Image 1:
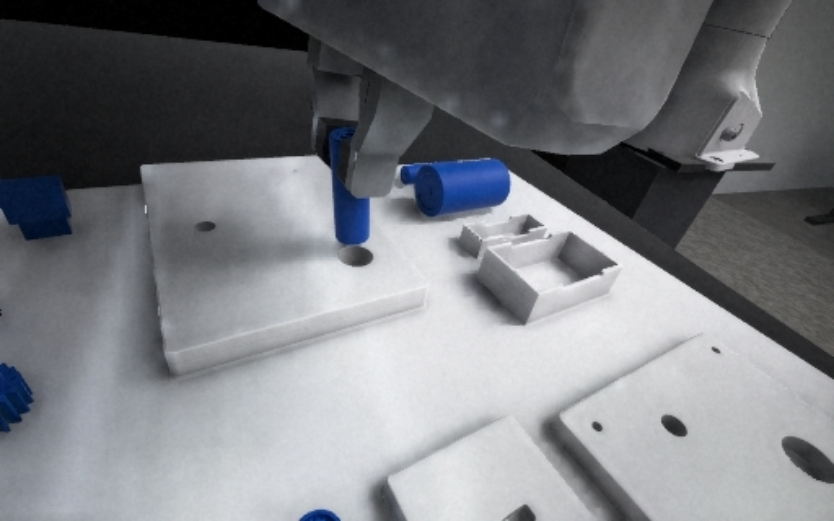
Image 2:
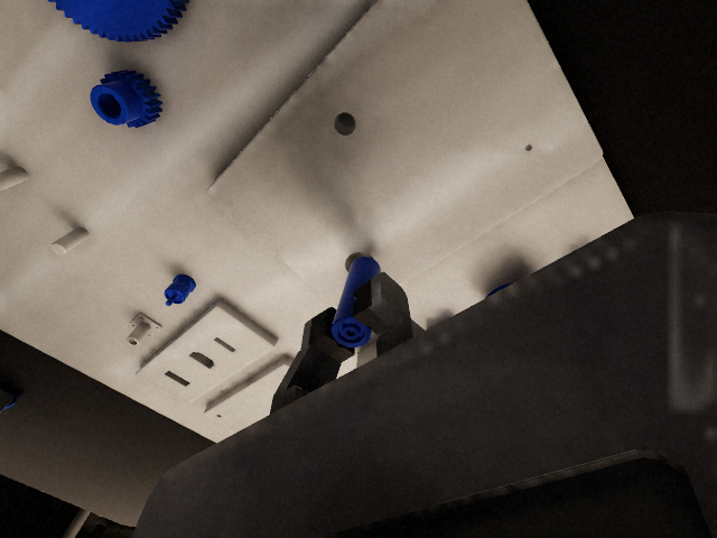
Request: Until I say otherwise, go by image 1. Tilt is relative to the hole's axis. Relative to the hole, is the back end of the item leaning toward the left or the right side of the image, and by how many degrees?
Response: Toward the left side, 5 degrees

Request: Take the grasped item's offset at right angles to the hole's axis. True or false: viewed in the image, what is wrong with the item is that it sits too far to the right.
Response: False

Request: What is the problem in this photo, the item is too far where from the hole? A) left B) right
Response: A

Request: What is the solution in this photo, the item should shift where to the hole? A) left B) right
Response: B

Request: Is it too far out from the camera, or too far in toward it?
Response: Too far out from the camera, 4.0 mm.

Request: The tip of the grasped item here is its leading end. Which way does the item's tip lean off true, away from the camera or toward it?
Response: Away
